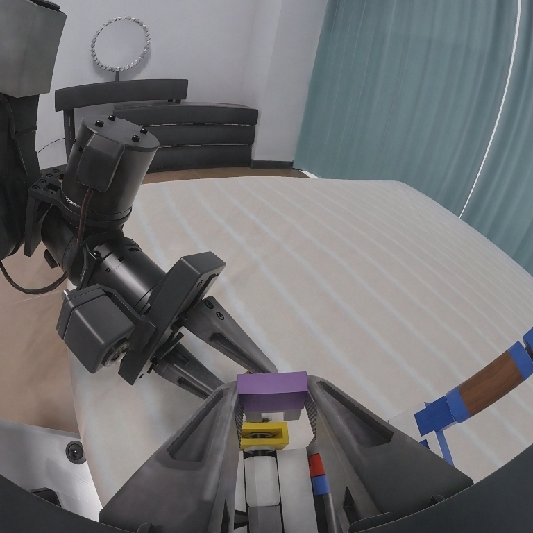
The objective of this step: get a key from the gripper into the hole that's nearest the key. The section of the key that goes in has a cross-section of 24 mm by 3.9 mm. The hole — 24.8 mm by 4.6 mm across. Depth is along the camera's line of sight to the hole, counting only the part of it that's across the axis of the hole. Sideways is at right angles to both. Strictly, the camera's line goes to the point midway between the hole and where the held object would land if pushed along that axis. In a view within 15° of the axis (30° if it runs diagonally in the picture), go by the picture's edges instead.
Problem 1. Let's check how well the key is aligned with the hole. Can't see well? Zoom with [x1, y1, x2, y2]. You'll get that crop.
[210, 350, 360, 500]
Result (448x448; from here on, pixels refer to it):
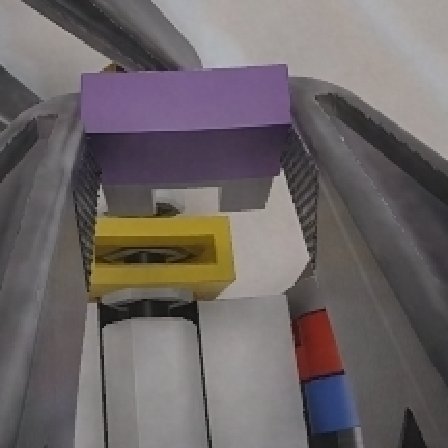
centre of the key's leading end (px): [187, 208]
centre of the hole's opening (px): [156, 251]
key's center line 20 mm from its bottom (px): [186, 167]
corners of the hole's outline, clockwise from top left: [94, 237], [214, 235], [217, 263], [95, 266]
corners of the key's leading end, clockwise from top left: [115, 203], [257, 197], [258, 212], [115, 218]
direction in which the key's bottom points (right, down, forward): [0.02, 0.78, 0.63]
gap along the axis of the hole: 39 mm
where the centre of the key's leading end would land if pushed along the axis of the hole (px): [149, 265]
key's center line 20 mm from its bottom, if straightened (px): [215, 164]
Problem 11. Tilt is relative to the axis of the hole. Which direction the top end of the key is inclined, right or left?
It is inclined to the left.
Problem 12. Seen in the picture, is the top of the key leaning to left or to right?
left
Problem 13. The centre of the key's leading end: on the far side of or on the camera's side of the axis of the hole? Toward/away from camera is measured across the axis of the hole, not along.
camera's side
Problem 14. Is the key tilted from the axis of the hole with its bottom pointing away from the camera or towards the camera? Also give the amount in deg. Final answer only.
6.7° away
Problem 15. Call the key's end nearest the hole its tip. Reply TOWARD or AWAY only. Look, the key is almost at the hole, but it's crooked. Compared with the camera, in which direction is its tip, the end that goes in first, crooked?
AWAY
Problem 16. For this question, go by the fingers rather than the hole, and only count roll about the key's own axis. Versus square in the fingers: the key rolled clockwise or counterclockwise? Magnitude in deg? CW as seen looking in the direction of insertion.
1.6° clockwise
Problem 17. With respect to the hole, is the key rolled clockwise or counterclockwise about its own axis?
clockwise
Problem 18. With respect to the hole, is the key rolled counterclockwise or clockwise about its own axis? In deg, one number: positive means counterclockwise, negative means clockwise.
-2.3
